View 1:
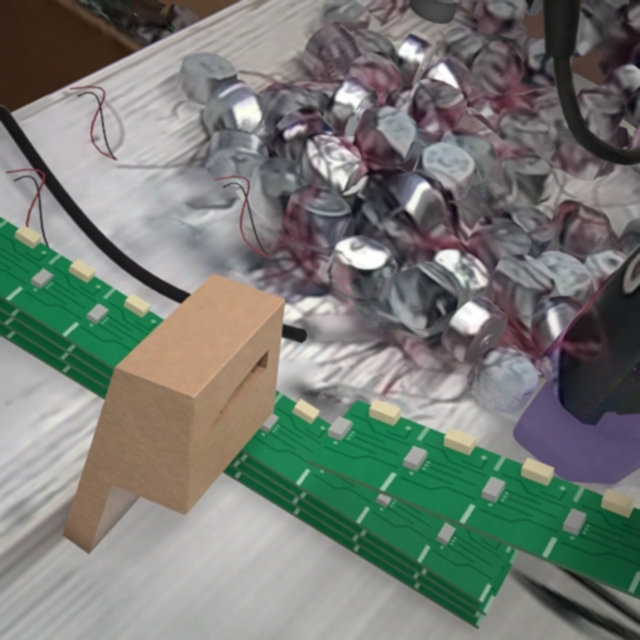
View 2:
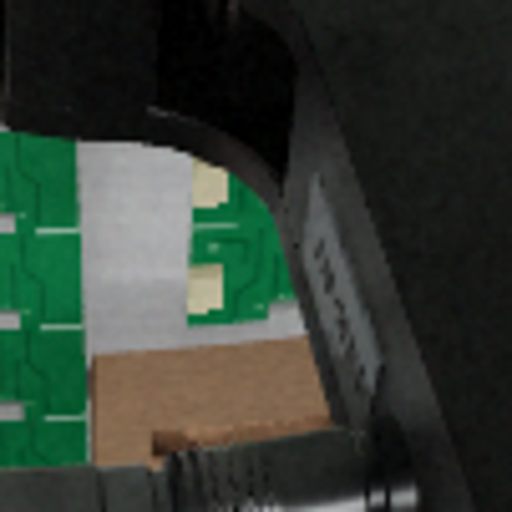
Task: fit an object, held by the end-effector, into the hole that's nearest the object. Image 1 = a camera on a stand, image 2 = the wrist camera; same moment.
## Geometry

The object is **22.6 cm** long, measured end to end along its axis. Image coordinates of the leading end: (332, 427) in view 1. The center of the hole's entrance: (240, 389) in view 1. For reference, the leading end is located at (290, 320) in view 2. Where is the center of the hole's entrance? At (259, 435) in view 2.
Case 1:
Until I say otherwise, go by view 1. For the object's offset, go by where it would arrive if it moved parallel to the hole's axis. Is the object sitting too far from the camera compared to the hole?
No
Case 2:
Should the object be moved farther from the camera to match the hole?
Yes
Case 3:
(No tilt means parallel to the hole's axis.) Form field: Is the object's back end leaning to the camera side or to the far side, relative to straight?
The back end leans 2° to the camera side.
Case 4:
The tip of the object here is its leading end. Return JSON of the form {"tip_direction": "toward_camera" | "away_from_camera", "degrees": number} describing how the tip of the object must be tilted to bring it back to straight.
{"tip_direction": "toward_camera", "degrees": 2}
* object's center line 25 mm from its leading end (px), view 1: (416, 460)
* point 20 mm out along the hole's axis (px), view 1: (303, 413)
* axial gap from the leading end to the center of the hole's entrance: 30.3 mm
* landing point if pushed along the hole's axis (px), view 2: (284, 441)
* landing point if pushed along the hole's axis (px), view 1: (234, 390)
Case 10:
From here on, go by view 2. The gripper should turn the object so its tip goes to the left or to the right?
So the tip goes to the right.
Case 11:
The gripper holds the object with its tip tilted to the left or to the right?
The tip is tilted to the left.
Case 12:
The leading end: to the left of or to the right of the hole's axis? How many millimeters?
3.9 mm right
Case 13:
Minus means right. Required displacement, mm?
3.9 mm
